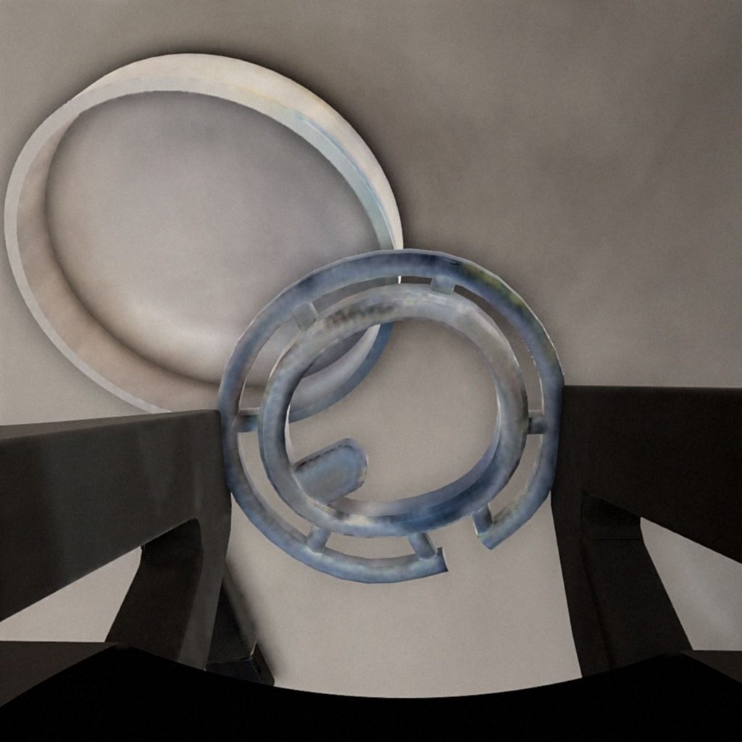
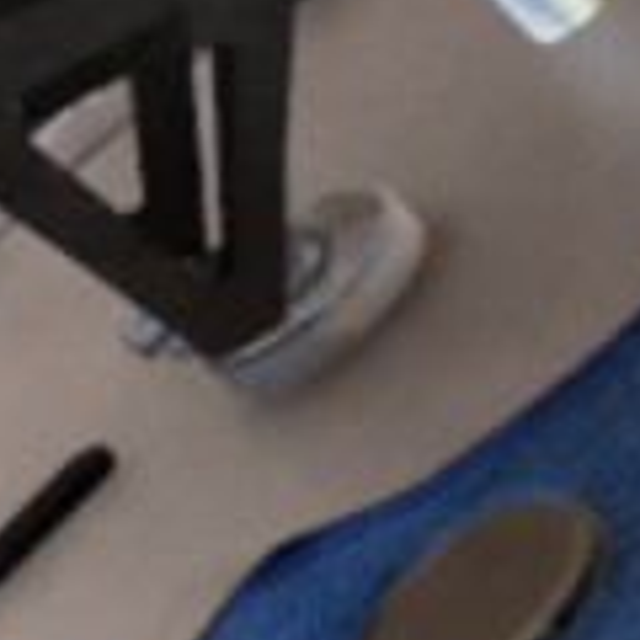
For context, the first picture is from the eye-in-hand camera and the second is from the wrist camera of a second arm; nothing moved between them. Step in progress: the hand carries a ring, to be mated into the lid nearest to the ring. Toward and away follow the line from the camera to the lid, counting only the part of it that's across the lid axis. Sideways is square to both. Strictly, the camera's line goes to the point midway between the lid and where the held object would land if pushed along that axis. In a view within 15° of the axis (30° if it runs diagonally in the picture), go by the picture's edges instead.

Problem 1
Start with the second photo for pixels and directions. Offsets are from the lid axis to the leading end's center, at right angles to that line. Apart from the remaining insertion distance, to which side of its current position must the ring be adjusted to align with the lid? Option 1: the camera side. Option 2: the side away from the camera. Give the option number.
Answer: 2

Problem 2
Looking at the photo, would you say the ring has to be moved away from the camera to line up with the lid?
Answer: Yes

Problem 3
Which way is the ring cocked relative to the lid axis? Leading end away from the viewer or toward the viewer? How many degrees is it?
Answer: away, 6°

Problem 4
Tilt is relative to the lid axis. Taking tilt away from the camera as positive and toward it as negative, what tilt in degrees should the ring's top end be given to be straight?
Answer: +6°

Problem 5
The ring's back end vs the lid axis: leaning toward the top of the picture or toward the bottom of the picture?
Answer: up

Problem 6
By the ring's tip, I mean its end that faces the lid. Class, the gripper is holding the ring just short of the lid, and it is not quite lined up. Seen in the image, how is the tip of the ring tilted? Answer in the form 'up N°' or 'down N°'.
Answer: down 14°

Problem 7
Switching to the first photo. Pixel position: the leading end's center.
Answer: (396, 423)

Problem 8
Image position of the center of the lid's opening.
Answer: (200, 276)

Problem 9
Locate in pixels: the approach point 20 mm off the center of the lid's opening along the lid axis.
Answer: (144, 376)

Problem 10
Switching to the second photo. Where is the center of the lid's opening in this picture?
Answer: (287, 275)

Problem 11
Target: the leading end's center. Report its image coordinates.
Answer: (230, 299)

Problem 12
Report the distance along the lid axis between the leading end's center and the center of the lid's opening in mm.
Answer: 13.1 mm

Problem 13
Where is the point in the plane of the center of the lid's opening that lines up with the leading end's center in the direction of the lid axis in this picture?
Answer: (279, 347)

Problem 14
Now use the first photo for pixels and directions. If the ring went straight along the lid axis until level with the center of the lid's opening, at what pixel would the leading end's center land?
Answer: (406, 355)

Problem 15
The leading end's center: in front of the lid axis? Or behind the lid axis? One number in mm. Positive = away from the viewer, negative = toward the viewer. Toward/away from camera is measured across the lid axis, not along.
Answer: 1.1

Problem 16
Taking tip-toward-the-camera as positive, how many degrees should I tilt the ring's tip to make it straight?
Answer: 15 degrees

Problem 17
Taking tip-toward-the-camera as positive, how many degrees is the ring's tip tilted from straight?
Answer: -15 degrees
